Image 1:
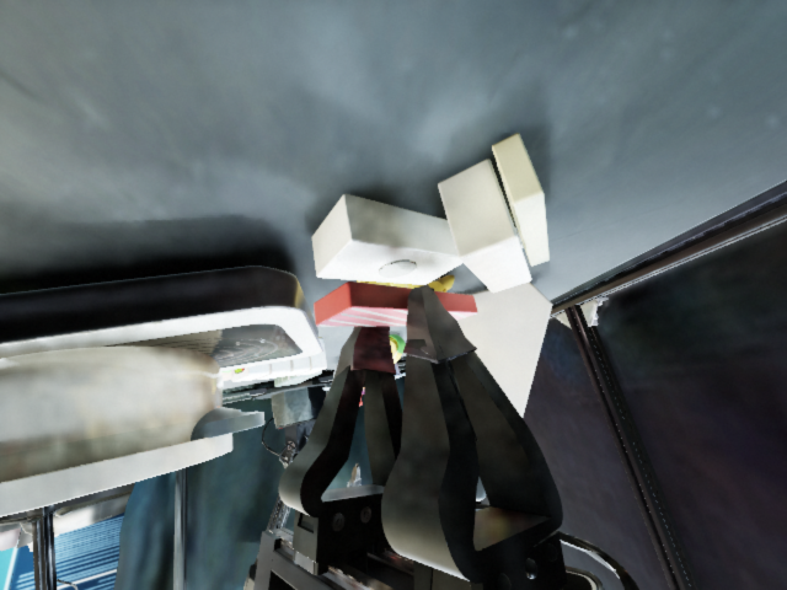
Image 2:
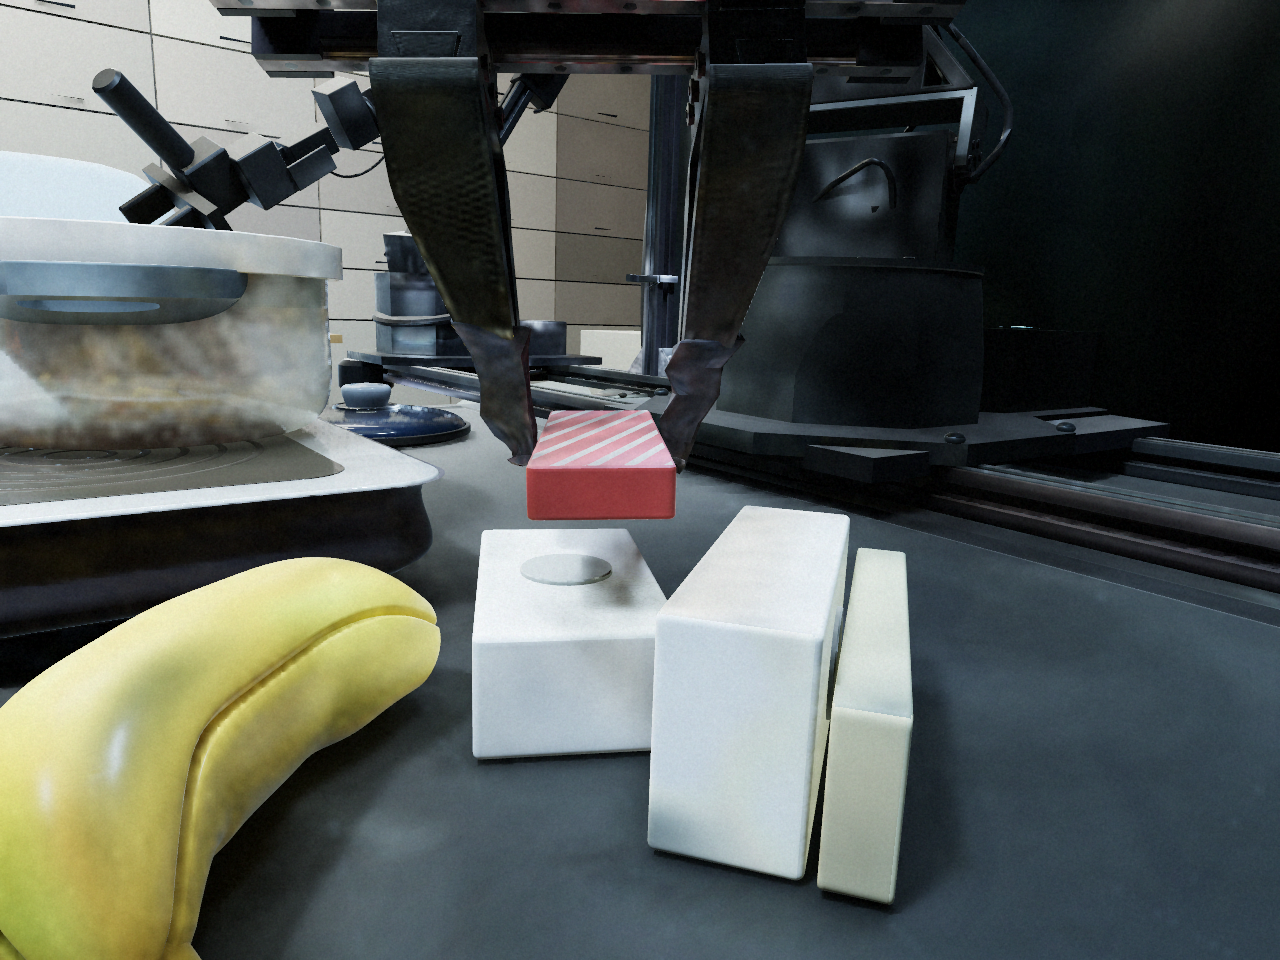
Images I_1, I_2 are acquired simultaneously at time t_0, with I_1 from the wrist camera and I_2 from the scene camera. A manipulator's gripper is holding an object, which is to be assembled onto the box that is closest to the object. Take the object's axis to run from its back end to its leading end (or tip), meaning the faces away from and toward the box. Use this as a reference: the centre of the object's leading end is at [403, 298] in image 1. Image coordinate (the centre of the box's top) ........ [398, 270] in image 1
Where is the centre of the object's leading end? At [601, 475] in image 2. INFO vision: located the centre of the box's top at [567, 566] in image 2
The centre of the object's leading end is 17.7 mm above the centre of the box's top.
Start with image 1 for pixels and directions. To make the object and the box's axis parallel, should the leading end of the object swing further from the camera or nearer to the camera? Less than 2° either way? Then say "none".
none
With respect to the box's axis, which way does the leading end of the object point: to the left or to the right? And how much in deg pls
right, 1°
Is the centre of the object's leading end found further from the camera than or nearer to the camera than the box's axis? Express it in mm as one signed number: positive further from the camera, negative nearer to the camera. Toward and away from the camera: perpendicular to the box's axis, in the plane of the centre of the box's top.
-10
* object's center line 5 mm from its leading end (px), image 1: [406, 309]
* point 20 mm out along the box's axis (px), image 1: [406, 309]
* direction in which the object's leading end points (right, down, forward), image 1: [-0.17, -0.94, 0.28]
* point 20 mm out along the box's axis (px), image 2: [569, 470]
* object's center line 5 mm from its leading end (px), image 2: [600, 452]
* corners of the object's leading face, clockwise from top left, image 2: [551, 446], [649, 446], [676, 520], [526, 521]
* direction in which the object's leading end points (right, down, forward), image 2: [0.00, 0.98, 0.20]
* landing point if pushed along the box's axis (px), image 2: [599, 556]
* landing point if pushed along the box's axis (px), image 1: [396, 262]
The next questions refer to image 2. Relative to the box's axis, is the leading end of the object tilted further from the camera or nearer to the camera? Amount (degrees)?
0°
